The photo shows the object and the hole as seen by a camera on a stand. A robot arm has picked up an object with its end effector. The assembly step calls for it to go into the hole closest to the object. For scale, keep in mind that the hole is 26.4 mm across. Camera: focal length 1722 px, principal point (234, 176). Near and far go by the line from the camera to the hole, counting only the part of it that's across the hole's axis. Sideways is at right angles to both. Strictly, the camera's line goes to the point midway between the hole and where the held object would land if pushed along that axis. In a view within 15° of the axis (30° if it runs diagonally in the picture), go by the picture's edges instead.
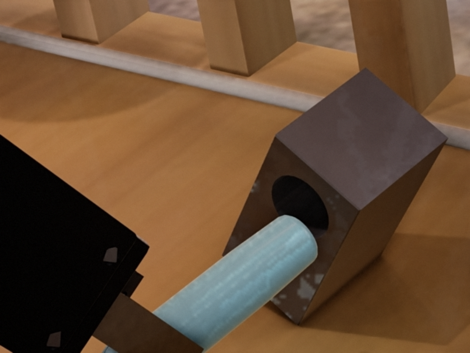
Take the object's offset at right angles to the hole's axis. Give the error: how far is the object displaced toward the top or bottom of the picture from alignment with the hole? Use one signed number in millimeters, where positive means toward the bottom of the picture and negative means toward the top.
+8 mm
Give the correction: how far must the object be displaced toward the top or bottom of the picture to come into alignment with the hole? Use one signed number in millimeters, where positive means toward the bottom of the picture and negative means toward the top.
-8 mm
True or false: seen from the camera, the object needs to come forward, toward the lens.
False
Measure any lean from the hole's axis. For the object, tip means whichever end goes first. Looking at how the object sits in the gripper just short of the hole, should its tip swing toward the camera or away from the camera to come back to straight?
Its tip should swing 12° away from the camera.
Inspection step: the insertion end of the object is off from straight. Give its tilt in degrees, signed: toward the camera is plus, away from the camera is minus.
12°
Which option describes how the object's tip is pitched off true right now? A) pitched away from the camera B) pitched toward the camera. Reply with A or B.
B
